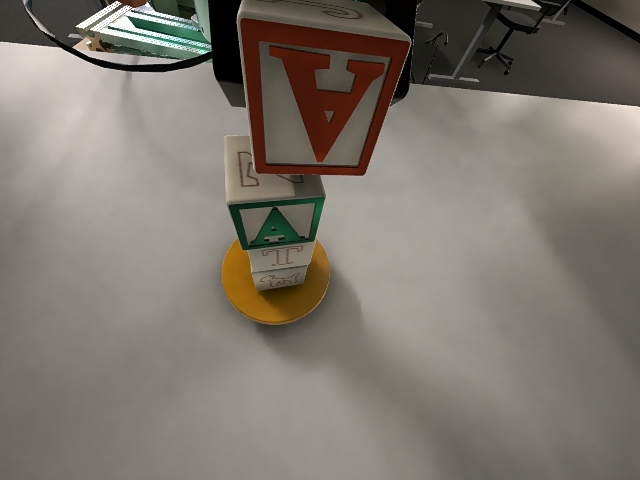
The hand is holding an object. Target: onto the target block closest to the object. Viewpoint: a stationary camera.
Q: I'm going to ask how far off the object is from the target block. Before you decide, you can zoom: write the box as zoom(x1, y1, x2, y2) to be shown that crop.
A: zoom(90, 0, 400, 310)
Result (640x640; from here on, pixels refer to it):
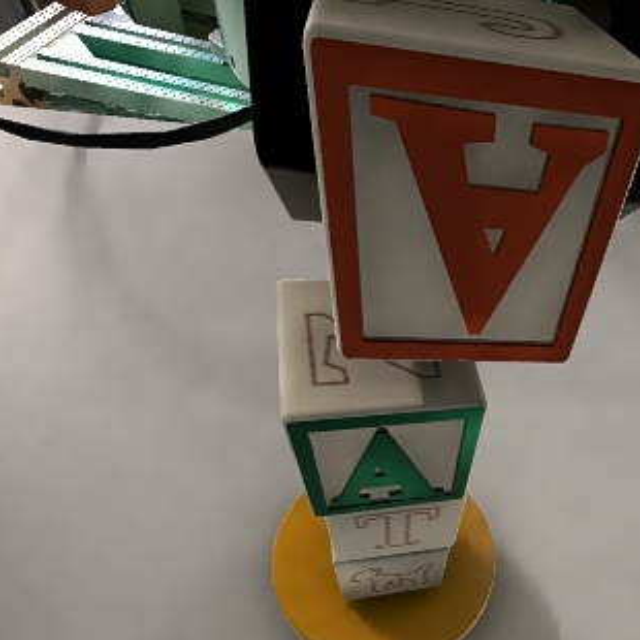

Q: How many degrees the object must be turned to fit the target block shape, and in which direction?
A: 6° counterclockwise

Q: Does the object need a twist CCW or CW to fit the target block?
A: It needs a 6° twist CCW.

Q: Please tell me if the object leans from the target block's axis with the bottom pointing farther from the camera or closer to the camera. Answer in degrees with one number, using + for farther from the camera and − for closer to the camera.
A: -7

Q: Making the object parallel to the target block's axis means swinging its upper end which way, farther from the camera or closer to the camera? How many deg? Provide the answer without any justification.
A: 7° closer

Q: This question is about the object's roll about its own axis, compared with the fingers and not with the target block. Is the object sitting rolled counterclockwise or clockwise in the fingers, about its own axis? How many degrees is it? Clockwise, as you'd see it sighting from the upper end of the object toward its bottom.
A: 0°

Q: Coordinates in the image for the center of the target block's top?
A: [377, 337]

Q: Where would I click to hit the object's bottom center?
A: [446, 299]

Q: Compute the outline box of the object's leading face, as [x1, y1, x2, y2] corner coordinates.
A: [337, 241, 569, 367]

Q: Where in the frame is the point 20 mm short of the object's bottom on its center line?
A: [462, 137]

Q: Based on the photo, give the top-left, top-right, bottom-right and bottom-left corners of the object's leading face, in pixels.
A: [343, 241], [524, 253], [569, 367], [337, 363]

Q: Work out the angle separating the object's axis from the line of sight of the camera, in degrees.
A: 59

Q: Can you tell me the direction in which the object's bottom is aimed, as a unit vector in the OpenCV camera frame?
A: [-0.13, 0.60, 0.79]

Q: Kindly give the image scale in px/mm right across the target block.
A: 6.5

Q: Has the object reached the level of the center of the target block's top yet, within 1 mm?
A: no

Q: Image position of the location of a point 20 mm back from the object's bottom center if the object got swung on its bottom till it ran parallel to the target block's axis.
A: [463, 147]

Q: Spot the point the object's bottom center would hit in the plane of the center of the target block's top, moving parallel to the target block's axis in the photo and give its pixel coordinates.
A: [442, 341]
